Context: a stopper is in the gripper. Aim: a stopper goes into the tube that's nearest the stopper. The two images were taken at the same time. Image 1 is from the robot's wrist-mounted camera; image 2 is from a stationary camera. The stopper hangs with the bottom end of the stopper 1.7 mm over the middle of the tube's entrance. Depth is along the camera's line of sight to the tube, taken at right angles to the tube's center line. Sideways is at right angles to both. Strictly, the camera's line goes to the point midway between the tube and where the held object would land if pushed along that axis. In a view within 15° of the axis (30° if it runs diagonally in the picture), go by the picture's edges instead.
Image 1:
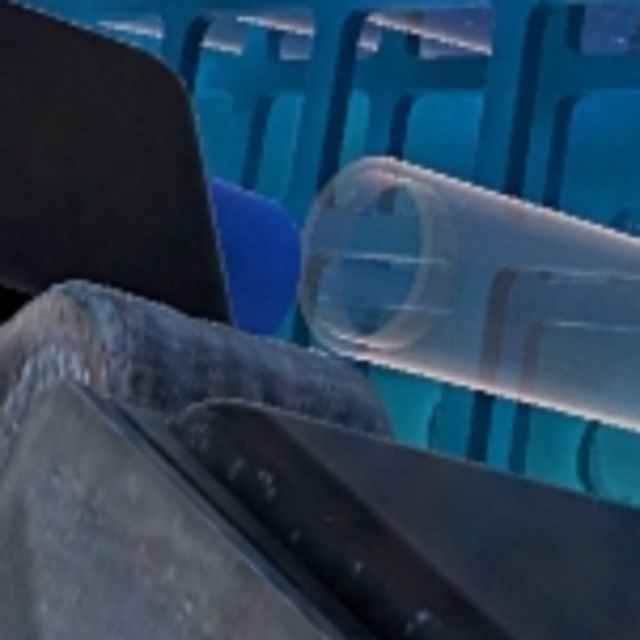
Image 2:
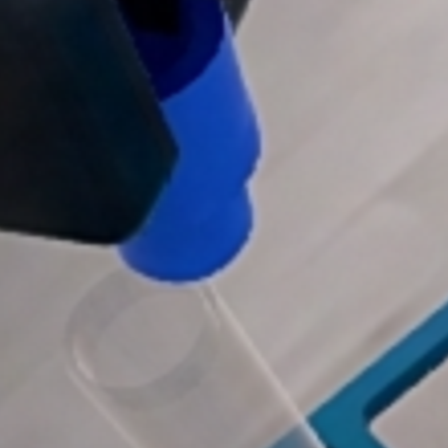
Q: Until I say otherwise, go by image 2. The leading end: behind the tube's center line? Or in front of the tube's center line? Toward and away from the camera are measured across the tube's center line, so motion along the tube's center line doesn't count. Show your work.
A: Image 2: leading end at (186, 233), tube at (138, 327)
Image 1: leading end at (260, 285), tube at (363, 254)
Let g be the gap along the axis, d the offset away from image 2's camera, and s the offset to the right in image 2
s ≈ 6.6 mm
In image 2 it looks 3.1 mm out along the axis: 0.68 g + 0.73 d - 0.03 s = 3.1
In image 1 it looks 3.5 mm across the axis (down is positive): 1.0 d + 0.07 s = 3.5
Solving: g = 1.6 mm, d = 3.0 mm
=> Behind
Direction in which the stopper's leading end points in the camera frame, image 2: [0.09, 0.51, 0.85]
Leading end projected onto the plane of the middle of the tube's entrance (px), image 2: (196, 247)
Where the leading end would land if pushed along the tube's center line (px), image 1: (281, 290)
